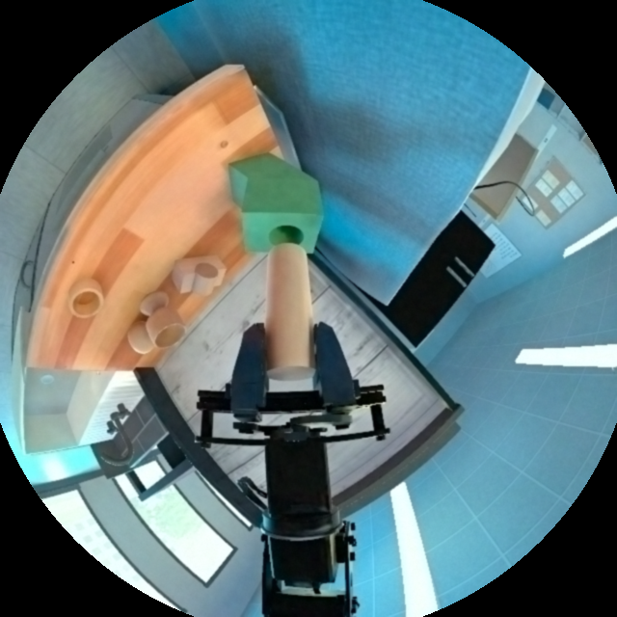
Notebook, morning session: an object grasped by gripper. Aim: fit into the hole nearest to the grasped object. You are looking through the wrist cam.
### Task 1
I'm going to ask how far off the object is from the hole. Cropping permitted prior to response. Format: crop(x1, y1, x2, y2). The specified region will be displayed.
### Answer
crop(130, 140, 430, 440)
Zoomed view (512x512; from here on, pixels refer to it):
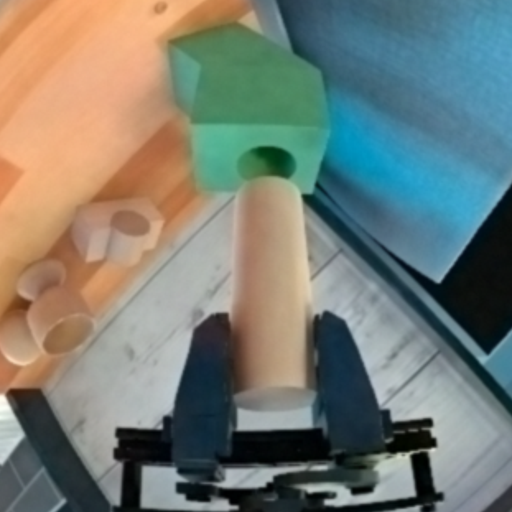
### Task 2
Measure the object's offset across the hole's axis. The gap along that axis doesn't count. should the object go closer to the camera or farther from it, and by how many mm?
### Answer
farther from the camera, 8.2 mm
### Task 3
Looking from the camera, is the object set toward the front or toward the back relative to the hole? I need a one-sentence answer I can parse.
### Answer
It is set toward the front.
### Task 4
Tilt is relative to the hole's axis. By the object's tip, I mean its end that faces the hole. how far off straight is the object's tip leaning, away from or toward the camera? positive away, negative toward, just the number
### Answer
+9.4°
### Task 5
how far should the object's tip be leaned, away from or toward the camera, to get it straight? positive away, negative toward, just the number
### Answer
-9.4°
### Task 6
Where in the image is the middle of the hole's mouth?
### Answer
[266, 166]
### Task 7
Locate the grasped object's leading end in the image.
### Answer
[268, 200]
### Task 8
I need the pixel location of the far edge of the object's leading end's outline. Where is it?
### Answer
[268, 222]
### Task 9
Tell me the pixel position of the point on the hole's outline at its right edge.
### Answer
[296, 166]
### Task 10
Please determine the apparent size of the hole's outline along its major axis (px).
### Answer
60 px
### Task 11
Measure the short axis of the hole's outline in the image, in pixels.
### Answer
39 px
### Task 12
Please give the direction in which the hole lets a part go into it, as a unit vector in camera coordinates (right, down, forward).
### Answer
[-0.07, -0.92, 0.39]
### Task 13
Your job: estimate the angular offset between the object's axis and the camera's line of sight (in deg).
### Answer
44.4°
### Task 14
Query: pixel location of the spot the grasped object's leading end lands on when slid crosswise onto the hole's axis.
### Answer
[267, 211]
